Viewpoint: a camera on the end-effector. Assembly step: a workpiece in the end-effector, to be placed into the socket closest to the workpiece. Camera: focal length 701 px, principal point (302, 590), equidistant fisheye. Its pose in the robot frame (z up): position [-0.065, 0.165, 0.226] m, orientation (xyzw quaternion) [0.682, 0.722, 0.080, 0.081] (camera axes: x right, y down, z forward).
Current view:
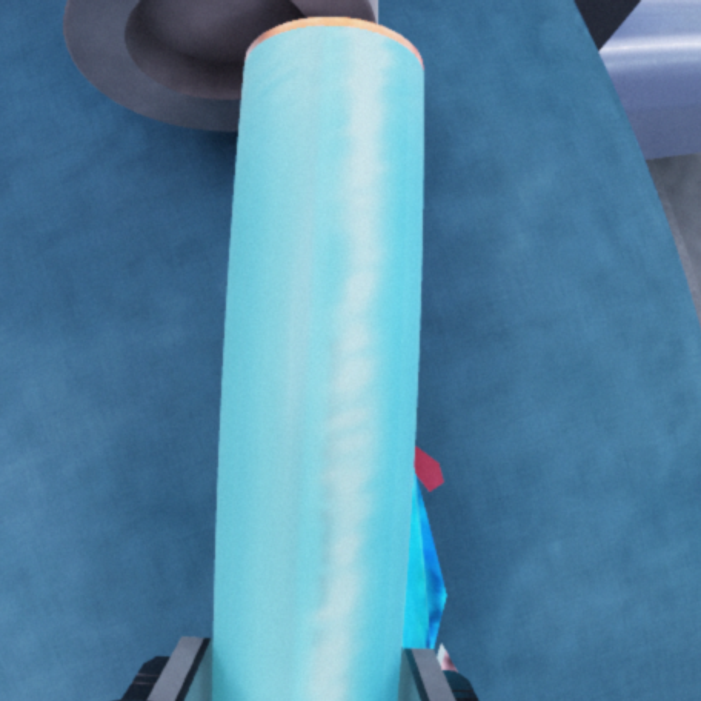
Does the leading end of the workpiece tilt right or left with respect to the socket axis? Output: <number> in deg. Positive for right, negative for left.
-2

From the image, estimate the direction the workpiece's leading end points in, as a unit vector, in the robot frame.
[-1.00, -0.01, -0.06]

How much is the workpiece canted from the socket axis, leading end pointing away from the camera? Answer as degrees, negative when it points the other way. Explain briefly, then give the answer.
Leading end at (334, 64)
50 mm back along its center line: (325, 250)
If it were straight, that would be at (324, 231)
The difference has a component of 23.4 px farther from the camera
At about 2.35 px/mm, that's 23.4 / 2.35 = 10.0 mm
Its tail end leans asin(10.0 / 50) = 12° that way, so its leading end points closer to the camera
So: -12

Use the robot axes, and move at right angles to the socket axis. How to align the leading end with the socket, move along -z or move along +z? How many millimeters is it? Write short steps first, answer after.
Move right ≈ -28.0 mm, along [0.03, 0.99, -0.10]
Move farther from the camera ≈ 2.5 mm, along [0.26, -0.10, -0.96]
z: -28.0 × -0.1 + 2.5 × -0.96 = 0.4 mm
So: 0.4 mm +z

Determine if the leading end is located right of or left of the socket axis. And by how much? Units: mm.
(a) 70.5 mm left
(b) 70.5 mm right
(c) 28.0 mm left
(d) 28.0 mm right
d

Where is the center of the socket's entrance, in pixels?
(218, 42)

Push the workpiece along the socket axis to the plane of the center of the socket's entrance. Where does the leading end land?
(335, 46)
